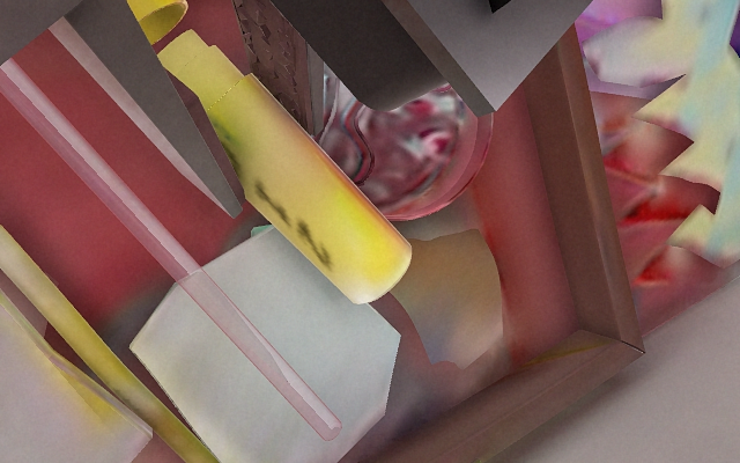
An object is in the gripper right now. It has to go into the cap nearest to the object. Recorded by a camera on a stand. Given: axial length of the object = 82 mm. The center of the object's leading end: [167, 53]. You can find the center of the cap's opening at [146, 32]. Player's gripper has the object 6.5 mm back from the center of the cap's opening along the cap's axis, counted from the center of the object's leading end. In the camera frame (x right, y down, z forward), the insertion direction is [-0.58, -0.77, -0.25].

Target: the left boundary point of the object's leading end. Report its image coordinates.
[141, 77]

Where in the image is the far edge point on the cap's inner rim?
[154, 41]

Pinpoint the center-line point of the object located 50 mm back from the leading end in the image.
[307, 198]

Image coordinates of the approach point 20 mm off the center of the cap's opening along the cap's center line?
[201, 101]

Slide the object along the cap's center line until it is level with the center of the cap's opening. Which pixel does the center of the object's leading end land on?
[149, 30]

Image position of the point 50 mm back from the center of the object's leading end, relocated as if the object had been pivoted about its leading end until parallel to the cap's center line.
[293, 213]

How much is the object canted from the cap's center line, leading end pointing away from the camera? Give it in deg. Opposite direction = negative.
-4

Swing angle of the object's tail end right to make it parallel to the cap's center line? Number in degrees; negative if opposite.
-6

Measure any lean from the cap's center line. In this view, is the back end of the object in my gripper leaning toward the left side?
No

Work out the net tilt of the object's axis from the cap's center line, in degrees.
7°
